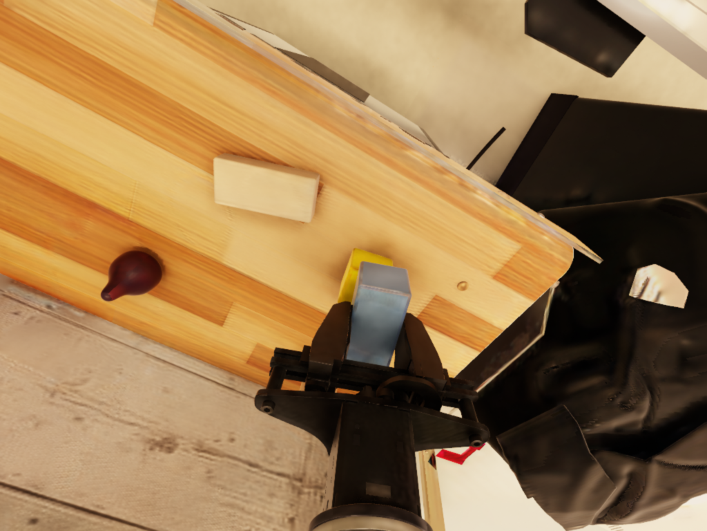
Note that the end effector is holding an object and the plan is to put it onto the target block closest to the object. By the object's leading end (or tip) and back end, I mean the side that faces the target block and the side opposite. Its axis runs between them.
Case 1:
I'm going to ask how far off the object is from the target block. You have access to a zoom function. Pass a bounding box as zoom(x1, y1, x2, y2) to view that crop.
zoom(310, 230, 440, 360)
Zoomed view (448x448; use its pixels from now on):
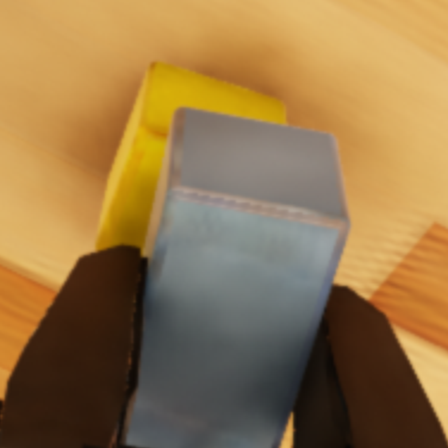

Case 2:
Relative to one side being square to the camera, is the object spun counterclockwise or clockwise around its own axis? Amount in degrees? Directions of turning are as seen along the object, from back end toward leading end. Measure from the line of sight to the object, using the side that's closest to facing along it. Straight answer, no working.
11.5 degrees clockwise

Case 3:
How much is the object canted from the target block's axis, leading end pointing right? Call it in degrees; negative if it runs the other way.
-0.9

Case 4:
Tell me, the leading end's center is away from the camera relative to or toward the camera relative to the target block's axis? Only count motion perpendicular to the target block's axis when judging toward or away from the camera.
away

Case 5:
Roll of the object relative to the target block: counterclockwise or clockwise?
counterclockwise

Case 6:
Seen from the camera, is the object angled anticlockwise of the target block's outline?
Yes
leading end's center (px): [221, 255]
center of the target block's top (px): [189, 217]
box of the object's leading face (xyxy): [119, 101, 339, 389]
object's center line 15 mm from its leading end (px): [221, 305]

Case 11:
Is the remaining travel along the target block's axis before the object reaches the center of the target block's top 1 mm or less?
no
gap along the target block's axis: 3.6 mm
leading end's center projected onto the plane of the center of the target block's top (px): [222, 244]
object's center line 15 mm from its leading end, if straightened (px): [220, 306]
